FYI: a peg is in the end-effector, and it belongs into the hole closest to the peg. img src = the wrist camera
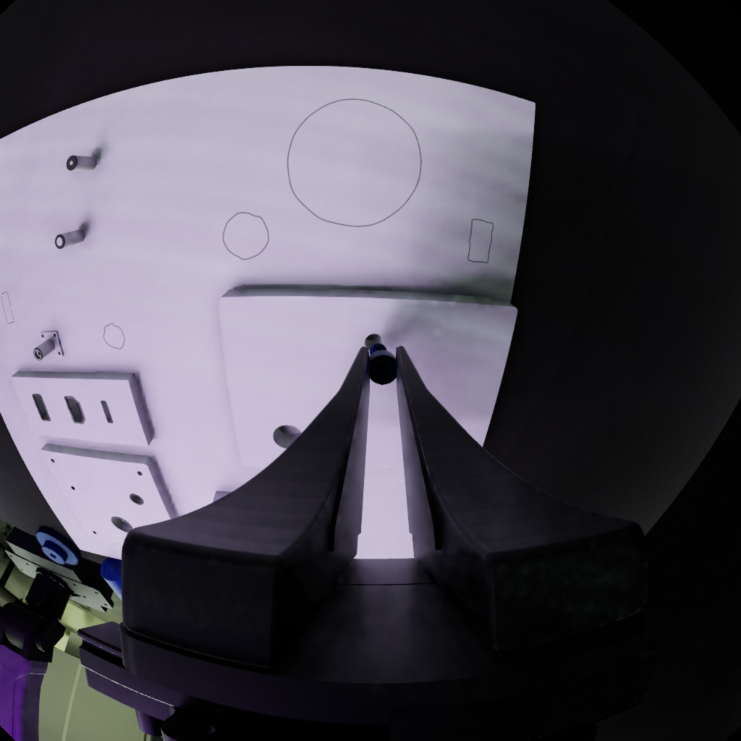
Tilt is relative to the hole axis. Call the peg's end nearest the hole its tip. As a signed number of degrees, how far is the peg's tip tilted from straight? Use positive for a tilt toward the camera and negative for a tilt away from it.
-10°
